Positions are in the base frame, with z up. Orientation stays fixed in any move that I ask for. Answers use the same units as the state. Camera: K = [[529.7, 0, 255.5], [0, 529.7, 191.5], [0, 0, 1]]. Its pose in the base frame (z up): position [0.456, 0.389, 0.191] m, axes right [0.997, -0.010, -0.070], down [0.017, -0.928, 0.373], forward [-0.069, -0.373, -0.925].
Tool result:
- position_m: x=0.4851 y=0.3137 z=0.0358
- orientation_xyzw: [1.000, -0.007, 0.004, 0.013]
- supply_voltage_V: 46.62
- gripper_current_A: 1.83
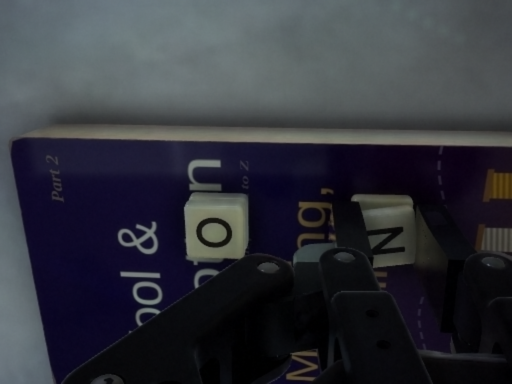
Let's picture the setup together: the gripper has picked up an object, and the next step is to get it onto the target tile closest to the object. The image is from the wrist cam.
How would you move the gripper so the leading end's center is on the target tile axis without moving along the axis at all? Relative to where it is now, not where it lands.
x=-0.0010 y=0.0022 z=0.0000
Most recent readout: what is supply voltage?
46.62 V
